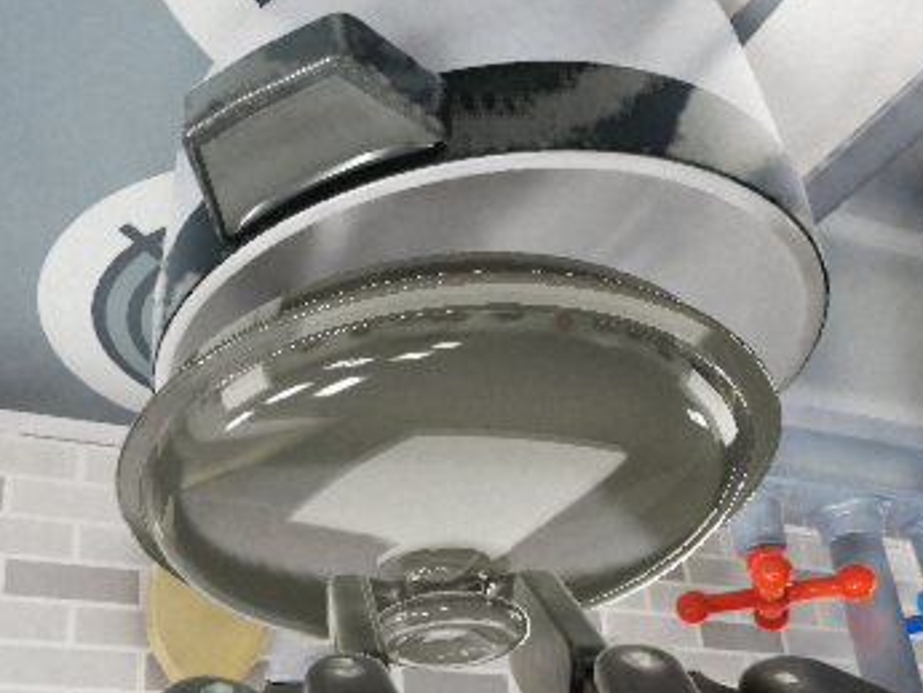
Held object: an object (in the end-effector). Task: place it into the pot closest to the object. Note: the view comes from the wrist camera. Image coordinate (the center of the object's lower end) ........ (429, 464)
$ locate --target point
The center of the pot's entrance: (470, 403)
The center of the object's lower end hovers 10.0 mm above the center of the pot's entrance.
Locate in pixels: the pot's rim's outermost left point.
(184, 440)
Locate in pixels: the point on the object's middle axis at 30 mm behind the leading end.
(443, 600)
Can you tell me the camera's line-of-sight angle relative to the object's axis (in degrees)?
58 degrees
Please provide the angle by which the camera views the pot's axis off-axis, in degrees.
59 degrees
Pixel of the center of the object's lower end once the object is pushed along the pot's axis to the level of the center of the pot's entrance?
(425, 420)
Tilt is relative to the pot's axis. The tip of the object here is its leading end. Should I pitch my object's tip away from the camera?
No.
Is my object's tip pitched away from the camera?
Yes.
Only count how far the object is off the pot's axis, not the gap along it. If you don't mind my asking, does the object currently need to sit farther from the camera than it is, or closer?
closer
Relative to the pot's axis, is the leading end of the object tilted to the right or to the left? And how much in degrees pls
Left, 1 degree
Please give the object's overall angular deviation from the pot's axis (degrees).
5 degrees
